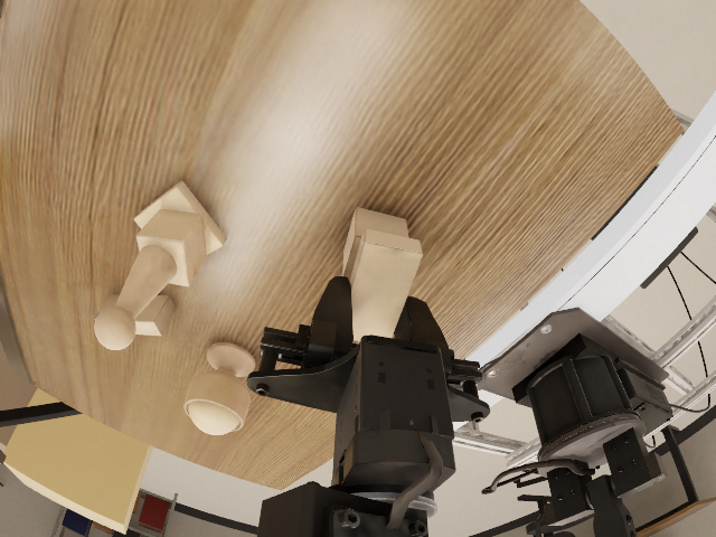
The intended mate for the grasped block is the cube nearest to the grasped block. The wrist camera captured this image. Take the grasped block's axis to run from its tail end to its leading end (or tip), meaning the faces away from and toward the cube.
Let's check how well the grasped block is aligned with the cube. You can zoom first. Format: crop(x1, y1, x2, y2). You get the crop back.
crop(310, 210, 450, 350)
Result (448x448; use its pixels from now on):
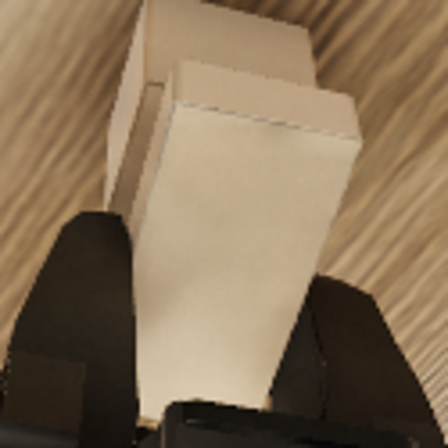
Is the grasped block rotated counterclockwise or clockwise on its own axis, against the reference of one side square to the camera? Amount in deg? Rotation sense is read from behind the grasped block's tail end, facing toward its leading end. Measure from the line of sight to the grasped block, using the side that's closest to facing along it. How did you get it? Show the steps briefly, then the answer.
Across its leading end, its midline runs from [129, 218] to [297, 251]
Square to the camera, that would run from [127, 240] to [301, 230]
So it's rolled about 18° clockwise
=> 18 degrees clockwise
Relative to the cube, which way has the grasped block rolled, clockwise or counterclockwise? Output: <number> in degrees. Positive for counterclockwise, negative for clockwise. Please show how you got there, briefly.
Across its leading end, its midline runs from [129, 218] to [297, 251]
Matched to the cube, that would run from [129, 217] to [296, 253]
So it's rolled about 1° counterclockwise
=> 1
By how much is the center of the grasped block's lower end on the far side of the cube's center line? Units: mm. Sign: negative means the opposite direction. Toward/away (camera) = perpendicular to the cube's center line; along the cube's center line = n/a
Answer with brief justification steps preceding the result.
Leading end at [214, 235], cube at [210, 176]
Gap along the axis ≈ 3.2 mm
Pushed straight on, it lands at [214, 223]
Its miss has a component of 46.9 px farther from the camera
Scale that way ≈ 4.84 px/mm
Offset = 46.9 / 4.84 = 9.7 mm
=> 9.7
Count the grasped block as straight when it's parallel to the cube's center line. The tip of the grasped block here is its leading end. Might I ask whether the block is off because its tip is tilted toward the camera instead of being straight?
No
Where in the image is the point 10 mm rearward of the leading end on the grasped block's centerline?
[216, 271]
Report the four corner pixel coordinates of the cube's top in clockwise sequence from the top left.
[144, 78], [327, 120], [268, 264], [100, 228]
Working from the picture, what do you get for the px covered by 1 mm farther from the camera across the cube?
5.0
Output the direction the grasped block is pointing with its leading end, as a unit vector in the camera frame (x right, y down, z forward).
[0.01, -0.54, 0.84]
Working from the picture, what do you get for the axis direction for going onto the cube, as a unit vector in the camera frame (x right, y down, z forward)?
[0.03, -0.60, 0.80]
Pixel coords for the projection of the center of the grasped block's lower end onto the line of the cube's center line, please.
[210, 188]
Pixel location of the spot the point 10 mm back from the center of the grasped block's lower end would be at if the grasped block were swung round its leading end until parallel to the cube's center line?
[214, 276]
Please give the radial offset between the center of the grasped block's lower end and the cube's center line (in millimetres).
9.7
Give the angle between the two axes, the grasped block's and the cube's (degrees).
5
